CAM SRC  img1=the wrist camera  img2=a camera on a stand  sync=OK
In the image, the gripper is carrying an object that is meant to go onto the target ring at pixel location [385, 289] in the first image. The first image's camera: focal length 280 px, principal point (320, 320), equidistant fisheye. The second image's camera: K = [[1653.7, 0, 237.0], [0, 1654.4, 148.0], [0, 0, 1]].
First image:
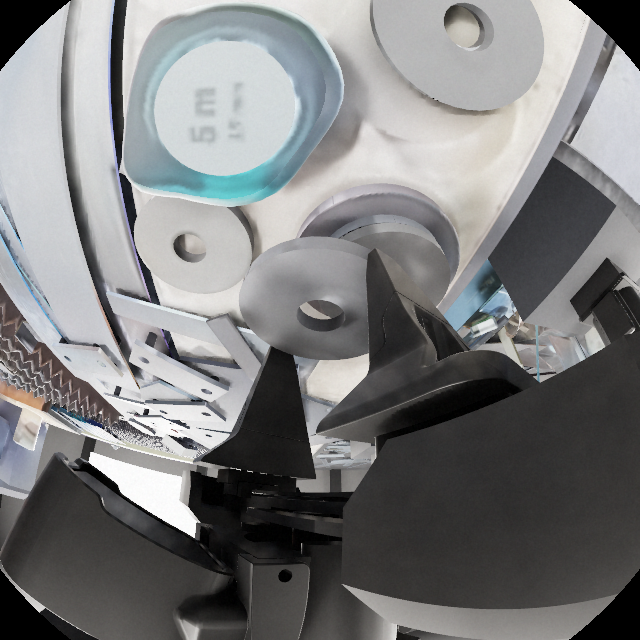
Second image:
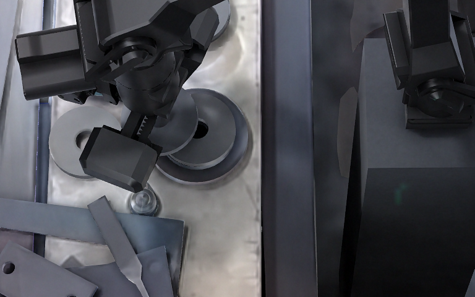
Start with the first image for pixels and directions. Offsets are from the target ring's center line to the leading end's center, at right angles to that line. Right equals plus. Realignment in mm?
31.9 mm
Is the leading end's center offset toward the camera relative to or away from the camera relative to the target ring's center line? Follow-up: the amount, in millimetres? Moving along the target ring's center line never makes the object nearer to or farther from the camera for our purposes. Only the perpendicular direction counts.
toward, 14.5 mm
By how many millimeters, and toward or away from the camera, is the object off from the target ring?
14.5 mm toward the camera.
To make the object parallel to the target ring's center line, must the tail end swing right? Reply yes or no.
yes
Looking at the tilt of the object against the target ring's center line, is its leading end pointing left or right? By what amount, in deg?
right, 4.8°
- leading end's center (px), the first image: (322, 304)
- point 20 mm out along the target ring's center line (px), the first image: (391, 318)
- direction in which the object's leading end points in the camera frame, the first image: [0.08, -0.77, 0.63]
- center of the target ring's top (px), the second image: (197, 128)
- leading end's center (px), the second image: (160, 120)
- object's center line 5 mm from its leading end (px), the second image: (159, 118)
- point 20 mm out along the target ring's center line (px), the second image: (196, 120)
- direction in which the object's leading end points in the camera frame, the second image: [0.11, 0.35, 0.93]
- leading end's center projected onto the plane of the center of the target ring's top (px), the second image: (161, 127)
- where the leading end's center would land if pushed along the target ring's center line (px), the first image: (321, 277)
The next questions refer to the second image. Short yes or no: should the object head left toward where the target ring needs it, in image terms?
No
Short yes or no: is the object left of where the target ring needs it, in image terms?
Yes
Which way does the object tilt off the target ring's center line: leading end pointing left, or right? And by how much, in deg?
right, 4.8°
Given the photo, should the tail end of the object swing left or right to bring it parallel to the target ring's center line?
right
